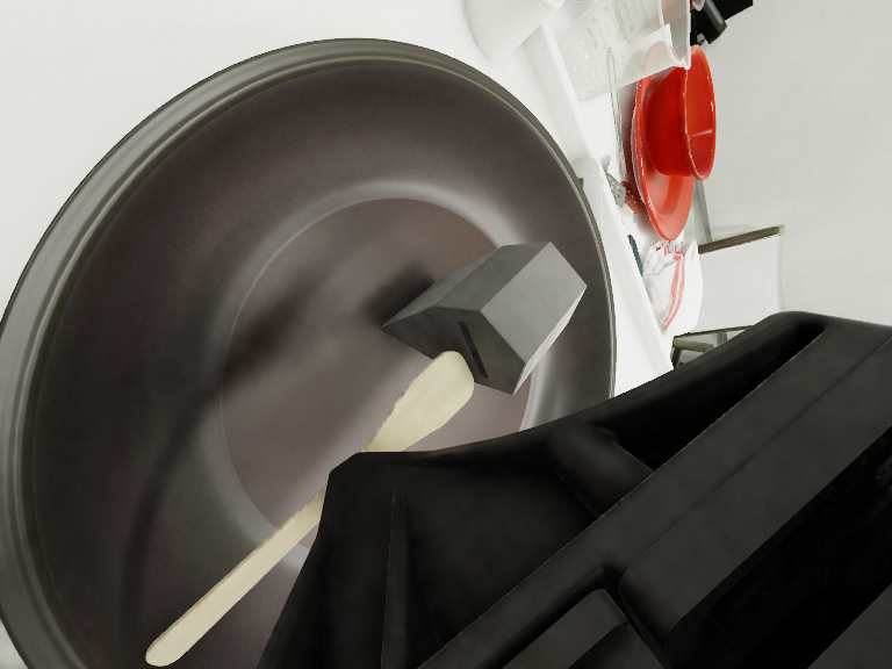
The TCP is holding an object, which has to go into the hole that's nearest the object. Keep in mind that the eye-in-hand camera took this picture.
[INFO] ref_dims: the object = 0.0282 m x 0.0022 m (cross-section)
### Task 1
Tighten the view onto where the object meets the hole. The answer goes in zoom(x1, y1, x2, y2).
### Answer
zoom(190, 290, 530, 630)
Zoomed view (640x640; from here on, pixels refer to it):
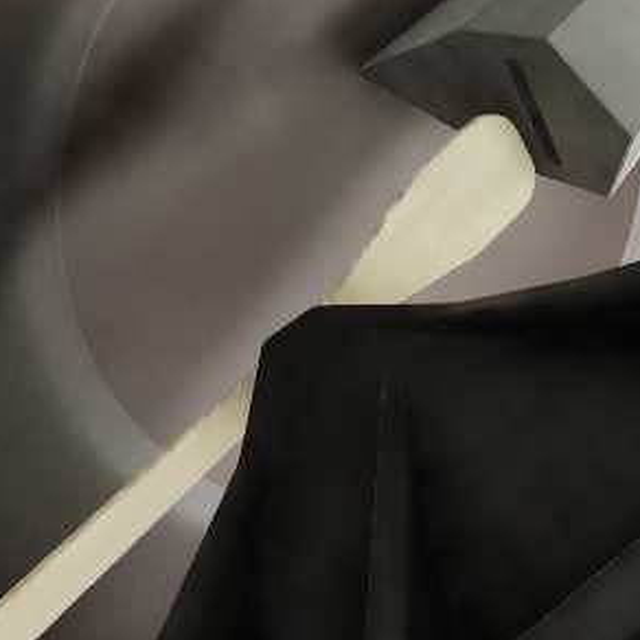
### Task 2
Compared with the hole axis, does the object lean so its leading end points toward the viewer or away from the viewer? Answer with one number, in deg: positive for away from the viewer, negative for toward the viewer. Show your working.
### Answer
If it were straight, the object would be seen about 63° from end-on
It's seen about 69° from end-on
Its rear end leans 69 - 63 = 6° away from the viewer, so its leading end points toward the viewer
Answer: -6
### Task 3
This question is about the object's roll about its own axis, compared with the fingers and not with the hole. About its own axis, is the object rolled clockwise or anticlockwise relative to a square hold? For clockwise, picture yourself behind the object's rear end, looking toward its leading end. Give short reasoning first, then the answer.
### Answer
Across its leading end, its midline runs from [506, 111] to [537, 174]
Square in the fingers, that would run from [503, 110] to [540, 175]
So it's rolled about 6° clockwise
Answer: Clockwise
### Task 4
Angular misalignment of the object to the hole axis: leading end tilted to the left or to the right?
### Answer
Right
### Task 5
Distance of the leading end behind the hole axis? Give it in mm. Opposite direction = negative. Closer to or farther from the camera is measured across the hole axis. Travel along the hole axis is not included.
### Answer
9.9
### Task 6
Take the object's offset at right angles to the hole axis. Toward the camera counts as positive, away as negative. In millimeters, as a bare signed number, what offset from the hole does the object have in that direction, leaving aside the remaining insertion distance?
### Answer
-9.9
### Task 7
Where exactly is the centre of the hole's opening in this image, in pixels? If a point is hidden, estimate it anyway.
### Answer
[534, 115]
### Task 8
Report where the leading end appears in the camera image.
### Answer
[522, 144]
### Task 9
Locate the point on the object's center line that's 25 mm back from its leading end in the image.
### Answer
[442, 219]
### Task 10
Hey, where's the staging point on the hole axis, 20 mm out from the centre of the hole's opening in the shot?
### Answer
[475, 178]
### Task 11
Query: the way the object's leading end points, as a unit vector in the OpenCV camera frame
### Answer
[0.71, -0.60, 0.37]
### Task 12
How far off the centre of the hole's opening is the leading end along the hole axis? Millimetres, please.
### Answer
2.2 mm
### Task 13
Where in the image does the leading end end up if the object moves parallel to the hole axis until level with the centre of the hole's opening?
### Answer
[528, 137]
